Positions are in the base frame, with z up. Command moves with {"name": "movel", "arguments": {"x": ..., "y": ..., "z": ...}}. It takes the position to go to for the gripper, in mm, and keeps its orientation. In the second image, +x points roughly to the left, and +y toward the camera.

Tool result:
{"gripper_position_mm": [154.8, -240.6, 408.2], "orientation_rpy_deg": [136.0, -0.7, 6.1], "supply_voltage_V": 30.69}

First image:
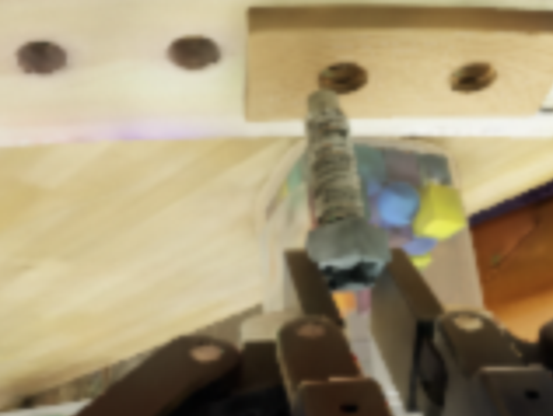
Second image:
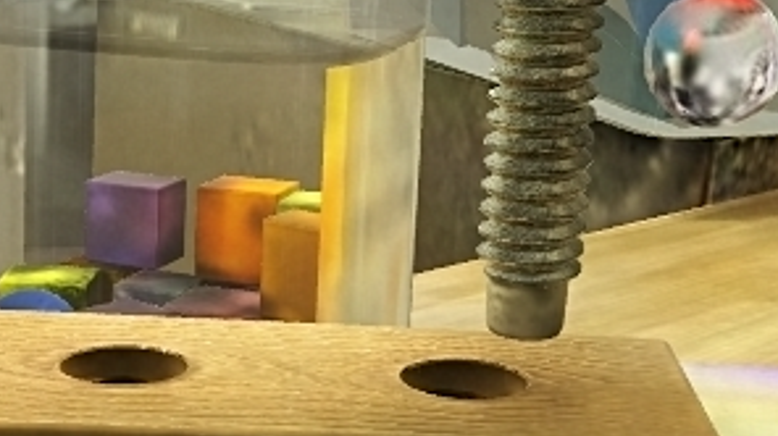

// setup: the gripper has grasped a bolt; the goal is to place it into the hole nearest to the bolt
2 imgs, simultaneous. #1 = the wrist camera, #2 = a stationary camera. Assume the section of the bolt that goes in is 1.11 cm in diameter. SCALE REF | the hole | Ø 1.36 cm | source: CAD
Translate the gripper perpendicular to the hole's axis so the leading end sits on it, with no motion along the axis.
{"name": "movel", "arguments": {"x": 160.8, "y": -239.6, "z": 408.2}}
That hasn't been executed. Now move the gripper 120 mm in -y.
{"name": "movel", "arguments": {"x": 154.8, "y": -360.6, "z": 408.2}}
